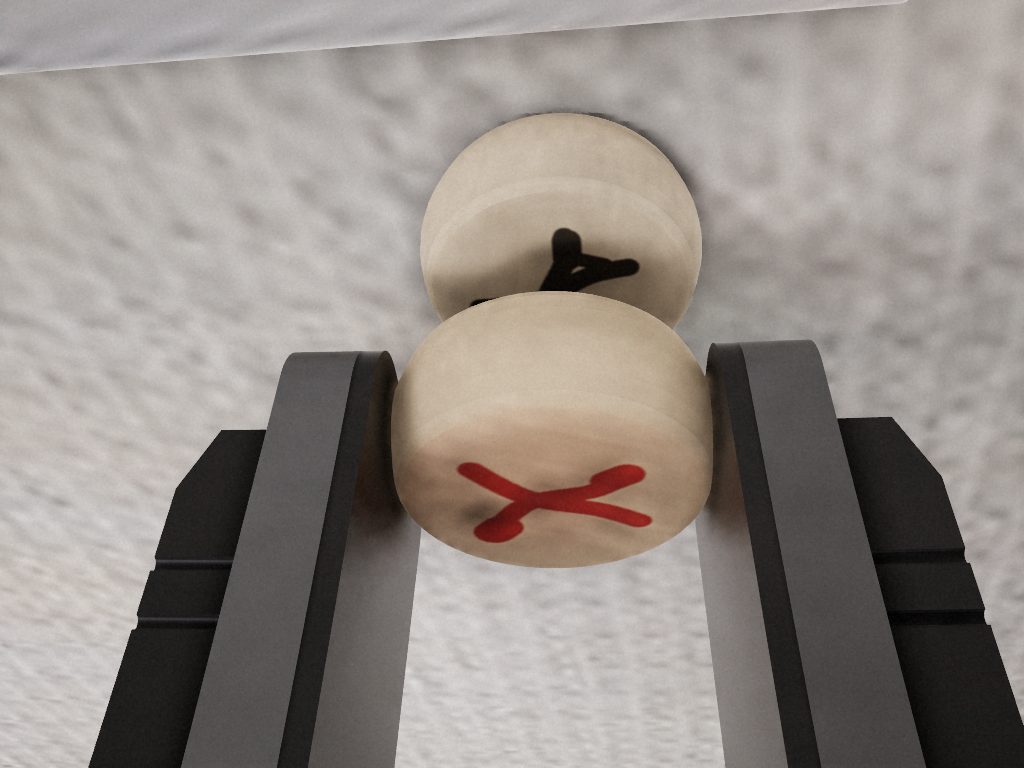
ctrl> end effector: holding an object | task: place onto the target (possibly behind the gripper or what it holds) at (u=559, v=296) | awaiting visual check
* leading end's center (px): x=552, y=382
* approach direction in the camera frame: [0.04, -0.76, 0.65]
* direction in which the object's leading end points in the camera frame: [0.03, -0.79, 0.62]
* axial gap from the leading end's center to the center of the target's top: 9.9 mm
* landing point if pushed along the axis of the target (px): x=554, y=296
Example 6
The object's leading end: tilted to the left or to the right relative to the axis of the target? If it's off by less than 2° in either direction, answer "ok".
ok
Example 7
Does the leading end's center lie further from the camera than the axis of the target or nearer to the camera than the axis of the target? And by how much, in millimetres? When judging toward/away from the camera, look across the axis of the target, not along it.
0.1 mm further
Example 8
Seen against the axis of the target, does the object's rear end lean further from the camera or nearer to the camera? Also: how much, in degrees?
2.5° further
